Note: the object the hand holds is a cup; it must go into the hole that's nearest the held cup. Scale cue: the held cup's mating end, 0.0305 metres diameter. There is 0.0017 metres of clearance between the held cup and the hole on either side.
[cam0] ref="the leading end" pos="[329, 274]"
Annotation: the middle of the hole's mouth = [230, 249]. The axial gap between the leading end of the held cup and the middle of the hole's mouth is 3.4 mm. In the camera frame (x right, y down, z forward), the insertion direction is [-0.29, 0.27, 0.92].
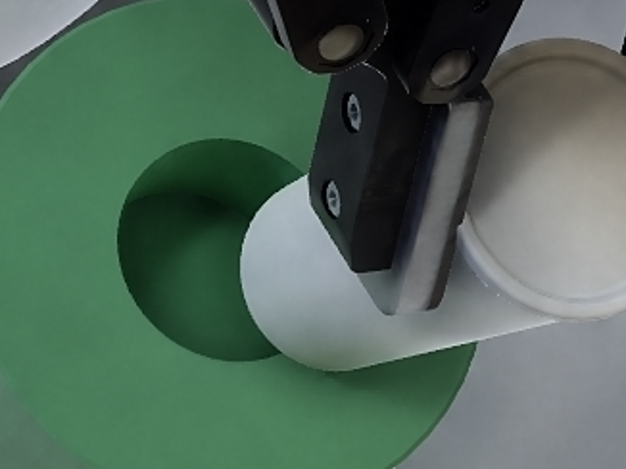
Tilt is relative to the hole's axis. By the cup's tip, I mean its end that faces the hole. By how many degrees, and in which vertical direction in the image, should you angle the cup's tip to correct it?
7° down

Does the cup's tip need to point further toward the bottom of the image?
Yes

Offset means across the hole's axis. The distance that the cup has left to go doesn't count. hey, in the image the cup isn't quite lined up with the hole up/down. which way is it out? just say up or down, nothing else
down

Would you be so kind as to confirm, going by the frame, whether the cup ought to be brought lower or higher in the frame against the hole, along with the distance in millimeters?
Higher, 3.6 mm
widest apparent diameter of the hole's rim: 233 px
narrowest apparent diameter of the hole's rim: 212 px
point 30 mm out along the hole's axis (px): [289, 185]
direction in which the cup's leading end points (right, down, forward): [-0.39, 0.15, 0.91]
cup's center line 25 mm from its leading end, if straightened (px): [382, 223]
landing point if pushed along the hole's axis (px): [322, 281]
